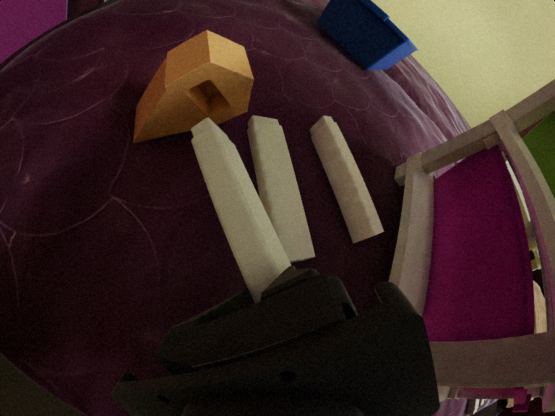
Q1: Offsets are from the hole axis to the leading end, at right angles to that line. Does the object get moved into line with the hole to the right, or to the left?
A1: right

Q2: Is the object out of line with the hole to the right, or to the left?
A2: left

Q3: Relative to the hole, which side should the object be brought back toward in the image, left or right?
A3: Right

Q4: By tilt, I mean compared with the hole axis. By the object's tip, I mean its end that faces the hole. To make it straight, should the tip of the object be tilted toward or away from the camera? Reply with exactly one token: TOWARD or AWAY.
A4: TOWARD

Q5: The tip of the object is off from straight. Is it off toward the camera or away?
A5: away

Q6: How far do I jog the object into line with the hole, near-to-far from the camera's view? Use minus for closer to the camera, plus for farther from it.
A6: -11.2 mm

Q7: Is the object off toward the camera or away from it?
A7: away

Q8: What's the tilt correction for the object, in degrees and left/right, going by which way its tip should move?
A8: 10° right

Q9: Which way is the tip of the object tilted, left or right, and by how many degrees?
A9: Left, 10 degrees
